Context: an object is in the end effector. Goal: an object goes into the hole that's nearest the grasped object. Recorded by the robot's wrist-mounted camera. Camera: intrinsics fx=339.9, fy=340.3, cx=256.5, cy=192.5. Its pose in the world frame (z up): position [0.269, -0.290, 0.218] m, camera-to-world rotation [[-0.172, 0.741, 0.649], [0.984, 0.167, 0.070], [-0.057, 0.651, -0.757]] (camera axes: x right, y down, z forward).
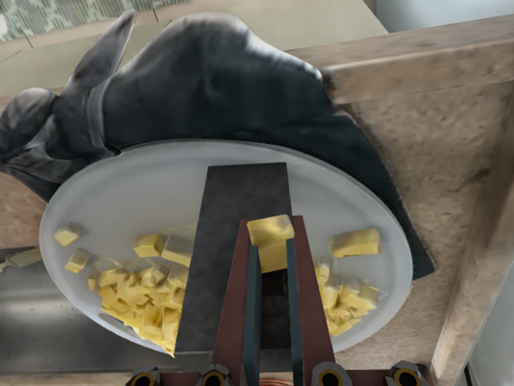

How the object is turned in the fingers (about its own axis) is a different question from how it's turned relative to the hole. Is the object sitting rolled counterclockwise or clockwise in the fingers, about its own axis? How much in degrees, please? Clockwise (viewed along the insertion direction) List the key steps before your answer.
Across its leading end, its midline runs from (252, 263) to (291, 255)
Square in the fingers, that would run from (252, 259) to (292, 258)
So it's rolled about 14° counterclockwise
Final answer: counterclockwise, 14 degrees
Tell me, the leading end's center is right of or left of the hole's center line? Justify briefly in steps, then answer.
Leading end at (272, 259), hole at (259, 278)
Gap along the axis ≈ 7.4 mm
Pushed straight in, it lands at (273, 269)
Its miss has a component of 14.5 px right
Scale that way ≈ 2.25 px/mm
Offset = 14.5 / 2.25 = 6.4 mm
Final answer: right
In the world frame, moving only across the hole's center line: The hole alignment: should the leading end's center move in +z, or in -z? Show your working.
Move right ≈ -6.5 mm, along [-0.24, 0.97, -0.10]
Move away from the camera ≈ -4.3 mm, along [0.02, -0.10, -0.99]
z: -6.5 × -0.1 + -4.3 × -0.99 = 4.9 mm
Final answer: +z
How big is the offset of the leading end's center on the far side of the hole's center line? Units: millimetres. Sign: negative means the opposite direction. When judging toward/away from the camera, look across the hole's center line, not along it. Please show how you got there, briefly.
Leading end at (272, 259), hole at (259, 278)
Gap along the axis ≈ 7.4 mm
Pushed straight in, it lands at (273, 269)
Its miss has a component of 7.9 px away from the camera
Scale that way ≈ 1.87 px/mm
Offset = 7.9 / 1.87 = 4.2 mm
Final answer: 4.2
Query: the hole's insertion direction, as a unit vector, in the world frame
[0.97, 0.24, 0.00]
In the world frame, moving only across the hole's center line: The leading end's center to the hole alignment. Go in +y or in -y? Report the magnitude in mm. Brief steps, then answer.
Move right ≈ -6.5 mm, along [-0.24, 0.97, -0.10]
Move away from the camera ≈ -4.3 mm, along [0.02, -0.10, -0.99]
y: -6.5 × 0.97 + -4.3 × -0.1 = -5.9 mm
Final answer: -y, 5.9 mm
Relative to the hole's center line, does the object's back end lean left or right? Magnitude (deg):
0 degrees
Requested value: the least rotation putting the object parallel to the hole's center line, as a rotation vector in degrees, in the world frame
[0, 0, 0]
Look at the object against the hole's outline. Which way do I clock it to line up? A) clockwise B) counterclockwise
A
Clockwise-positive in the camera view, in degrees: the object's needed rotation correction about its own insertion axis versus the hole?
12°
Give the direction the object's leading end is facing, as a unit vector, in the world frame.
[0.97, 0.23, 0.00]
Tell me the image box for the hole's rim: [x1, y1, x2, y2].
[233, 261, 285, 297]
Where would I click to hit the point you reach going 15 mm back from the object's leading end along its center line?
(271, 235)
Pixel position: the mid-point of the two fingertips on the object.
(273, 239)
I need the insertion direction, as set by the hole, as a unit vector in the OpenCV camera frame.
[0.07, 0.76, 0.65]
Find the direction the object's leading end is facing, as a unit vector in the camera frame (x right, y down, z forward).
[0.06, 0.76, 0.65]
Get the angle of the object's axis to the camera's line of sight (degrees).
38 degrees
